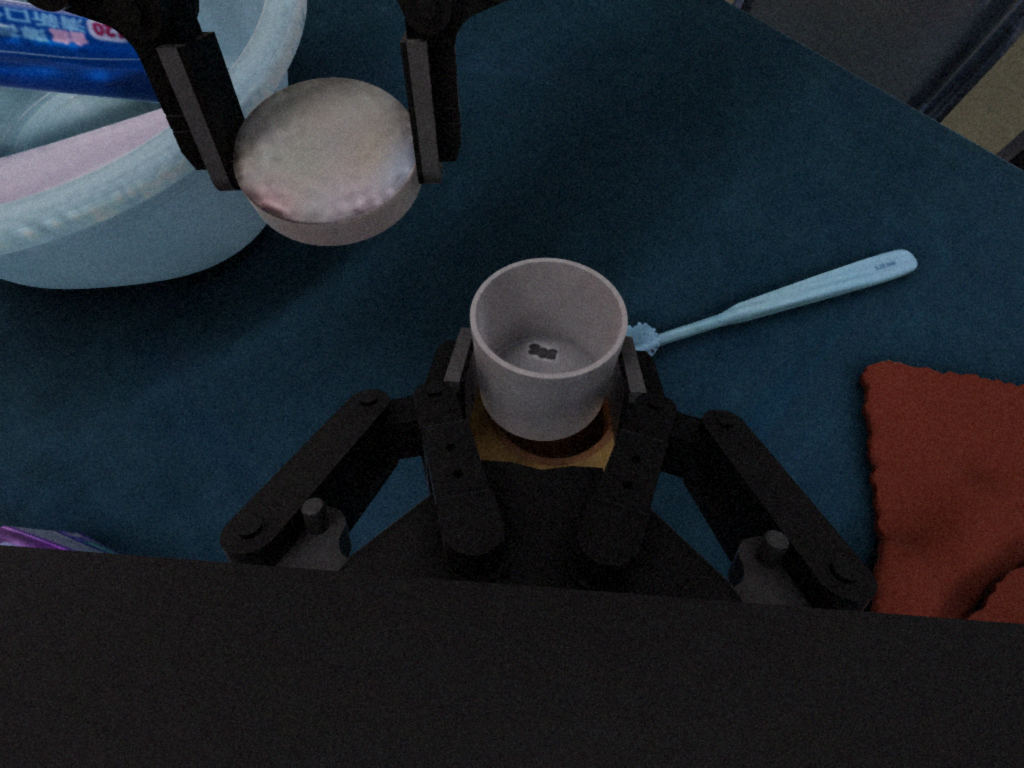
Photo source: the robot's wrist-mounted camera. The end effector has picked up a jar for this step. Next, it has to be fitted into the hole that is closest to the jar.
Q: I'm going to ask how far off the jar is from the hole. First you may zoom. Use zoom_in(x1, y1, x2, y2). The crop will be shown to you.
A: zoom_in(370, 260, 660, 550)
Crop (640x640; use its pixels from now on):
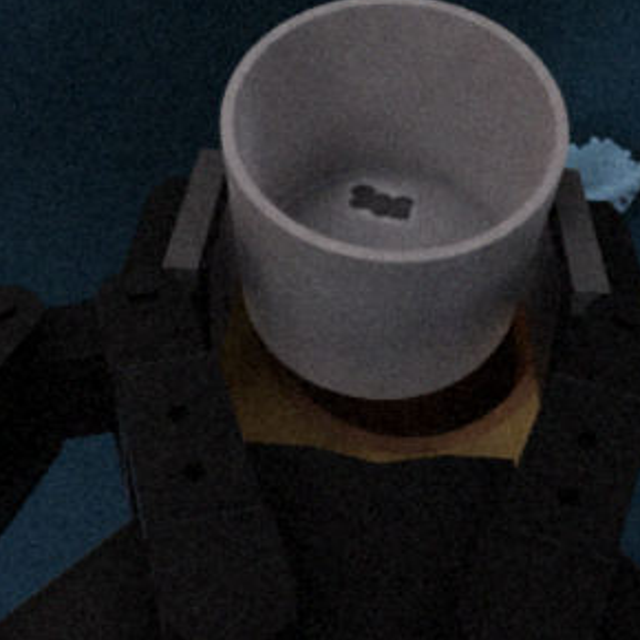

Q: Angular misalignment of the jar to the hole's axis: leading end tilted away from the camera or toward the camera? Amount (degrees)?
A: 11° toward
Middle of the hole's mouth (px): (405, 302)
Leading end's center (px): (379, 282)
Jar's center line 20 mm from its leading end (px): (385, 216)
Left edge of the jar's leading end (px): (248, 259)
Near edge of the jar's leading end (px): (353, 400)
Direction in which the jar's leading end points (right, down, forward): [0.00, 0.54, 0.84]
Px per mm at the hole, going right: 5.4
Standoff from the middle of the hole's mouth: 8.1 mm
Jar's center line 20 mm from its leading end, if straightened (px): (386, 238)
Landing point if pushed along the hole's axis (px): (376, 297)
